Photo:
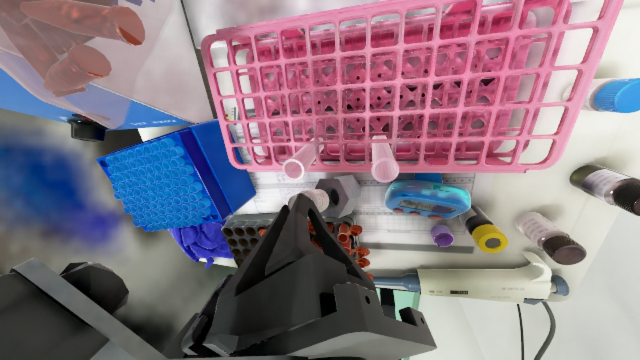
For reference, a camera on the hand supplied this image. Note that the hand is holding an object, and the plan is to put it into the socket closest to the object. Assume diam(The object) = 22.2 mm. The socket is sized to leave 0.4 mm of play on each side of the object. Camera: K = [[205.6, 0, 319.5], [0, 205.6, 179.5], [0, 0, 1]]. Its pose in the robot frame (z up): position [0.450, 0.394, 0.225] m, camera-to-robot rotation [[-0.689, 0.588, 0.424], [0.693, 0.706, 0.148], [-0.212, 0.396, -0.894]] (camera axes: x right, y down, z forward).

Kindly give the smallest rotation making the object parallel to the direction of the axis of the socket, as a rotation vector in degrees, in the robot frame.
[2, 3, 2]
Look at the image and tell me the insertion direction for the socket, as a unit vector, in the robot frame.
[0.00, 0.48, -0.88]
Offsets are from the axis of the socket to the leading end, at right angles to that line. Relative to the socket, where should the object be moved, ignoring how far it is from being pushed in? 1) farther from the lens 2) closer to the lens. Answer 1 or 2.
2
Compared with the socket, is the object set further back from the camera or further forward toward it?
Further back
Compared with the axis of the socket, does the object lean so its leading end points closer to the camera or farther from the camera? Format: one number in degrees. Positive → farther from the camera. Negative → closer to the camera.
+5
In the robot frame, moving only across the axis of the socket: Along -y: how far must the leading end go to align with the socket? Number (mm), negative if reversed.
-1
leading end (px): (319, 200)
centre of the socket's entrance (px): (328, 197)
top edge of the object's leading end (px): (317, 189)
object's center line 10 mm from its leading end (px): (314, 201)
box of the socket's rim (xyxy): [319, 186, 339, 209]
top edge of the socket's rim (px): (326, 186)
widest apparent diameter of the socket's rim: 23 px
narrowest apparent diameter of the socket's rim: 20 px
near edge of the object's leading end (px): (329, 198)
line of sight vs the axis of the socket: 29 degrees
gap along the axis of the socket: 12 mm
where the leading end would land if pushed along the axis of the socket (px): (325, 198)
